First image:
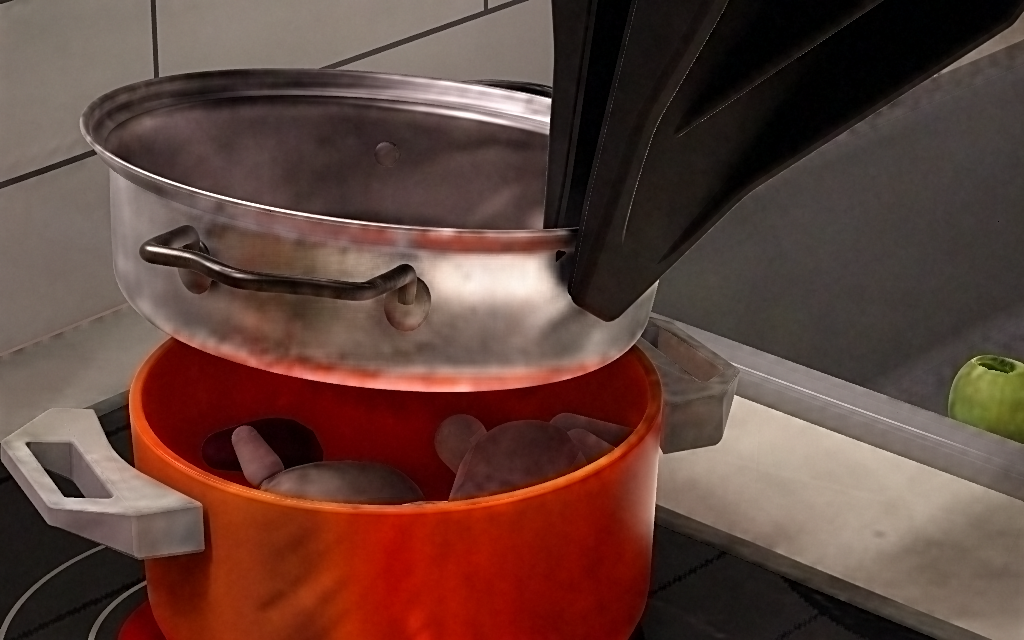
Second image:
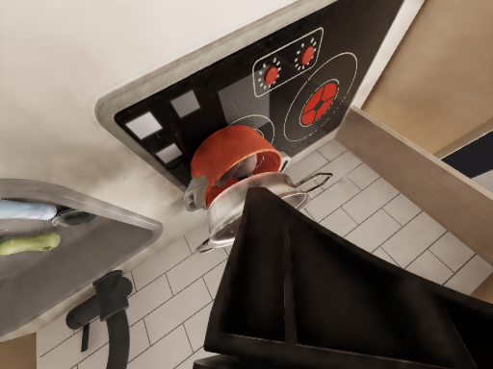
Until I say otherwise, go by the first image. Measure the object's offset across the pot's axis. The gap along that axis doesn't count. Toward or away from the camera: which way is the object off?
Away from the camera
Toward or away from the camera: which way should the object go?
Toward the camera
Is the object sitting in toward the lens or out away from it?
out
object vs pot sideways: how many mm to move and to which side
2.8 mm, right
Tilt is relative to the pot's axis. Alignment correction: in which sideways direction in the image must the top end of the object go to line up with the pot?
Left
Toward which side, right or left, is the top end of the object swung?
right
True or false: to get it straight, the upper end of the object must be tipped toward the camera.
True
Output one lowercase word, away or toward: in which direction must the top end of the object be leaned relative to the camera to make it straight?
toward
